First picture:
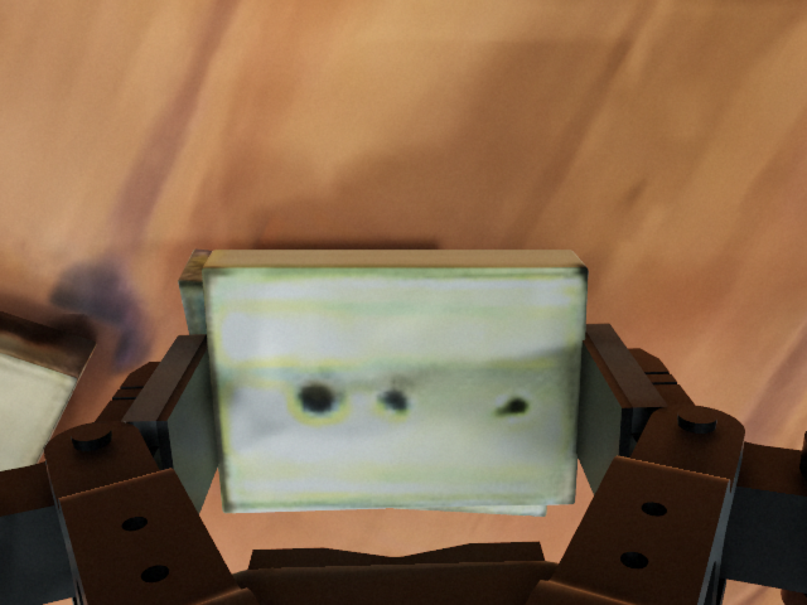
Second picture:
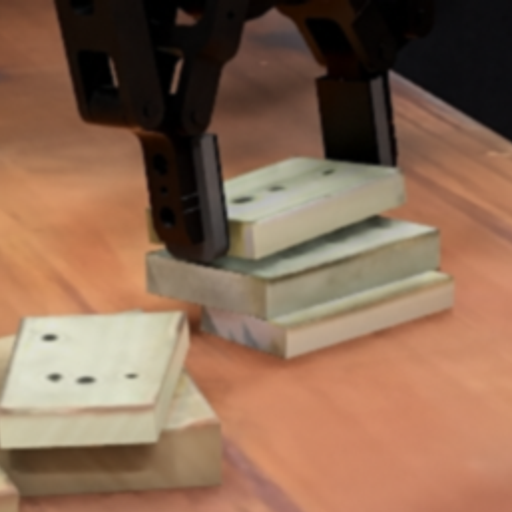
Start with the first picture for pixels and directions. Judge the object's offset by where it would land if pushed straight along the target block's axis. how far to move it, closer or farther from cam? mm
farther, 10.0 mm
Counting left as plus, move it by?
3.7 mm
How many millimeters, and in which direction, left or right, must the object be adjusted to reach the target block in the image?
3.7 mm, left
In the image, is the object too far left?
No
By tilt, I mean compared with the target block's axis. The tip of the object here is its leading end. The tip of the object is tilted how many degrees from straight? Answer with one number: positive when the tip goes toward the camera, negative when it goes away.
-4°
